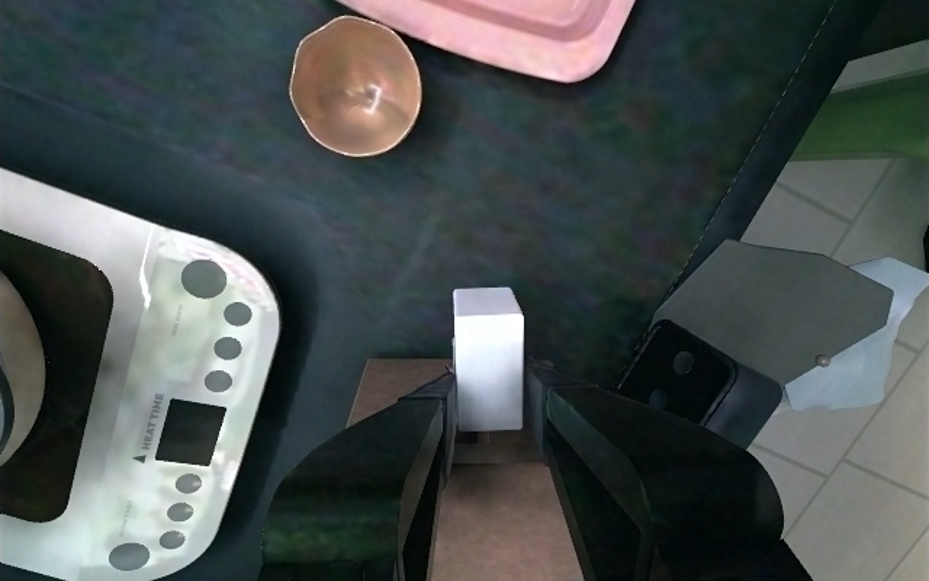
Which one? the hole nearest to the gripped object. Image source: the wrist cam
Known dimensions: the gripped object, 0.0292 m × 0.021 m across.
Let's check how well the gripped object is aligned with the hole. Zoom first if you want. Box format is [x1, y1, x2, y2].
[370, 230, 620, 480]
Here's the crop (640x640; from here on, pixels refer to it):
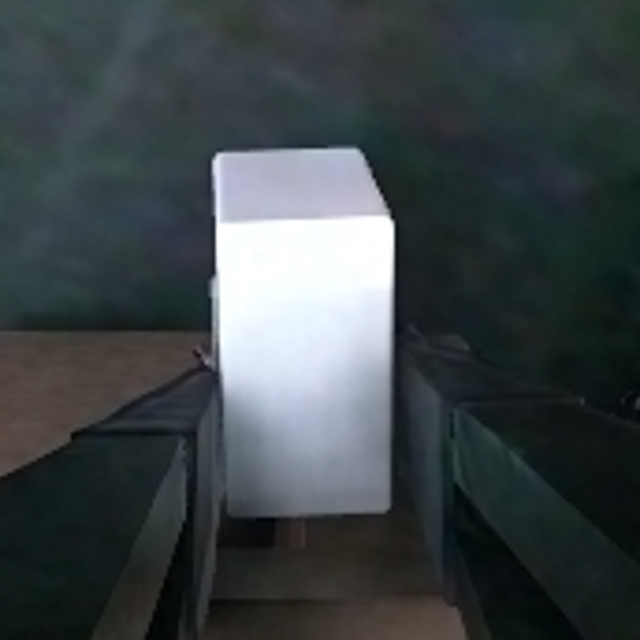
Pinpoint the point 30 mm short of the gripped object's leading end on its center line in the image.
(296, 233)
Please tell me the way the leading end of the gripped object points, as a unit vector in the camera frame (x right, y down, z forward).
[0.03, 0.96, 0.28]
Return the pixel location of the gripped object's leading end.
(299, 454)
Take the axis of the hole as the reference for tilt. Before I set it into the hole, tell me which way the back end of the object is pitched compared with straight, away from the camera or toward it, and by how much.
Toward the camera by 3°
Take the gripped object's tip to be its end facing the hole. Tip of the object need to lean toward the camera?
Yes
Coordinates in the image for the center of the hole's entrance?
(215, 484)
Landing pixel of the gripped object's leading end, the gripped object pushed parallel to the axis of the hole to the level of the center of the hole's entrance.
(297, 491)
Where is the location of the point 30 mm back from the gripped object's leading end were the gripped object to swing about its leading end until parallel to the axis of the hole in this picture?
(312, 229)
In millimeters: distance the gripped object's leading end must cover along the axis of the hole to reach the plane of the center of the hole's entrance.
5.2 mm
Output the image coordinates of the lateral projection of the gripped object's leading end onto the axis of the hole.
(216, 447)
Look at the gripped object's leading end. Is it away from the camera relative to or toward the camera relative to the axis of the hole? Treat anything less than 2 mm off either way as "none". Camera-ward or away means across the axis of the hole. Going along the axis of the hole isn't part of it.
none
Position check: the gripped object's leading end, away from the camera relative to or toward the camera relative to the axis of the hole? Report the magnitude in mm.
toward, 0.6 mm
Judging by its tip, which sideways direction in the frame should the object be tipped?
Left
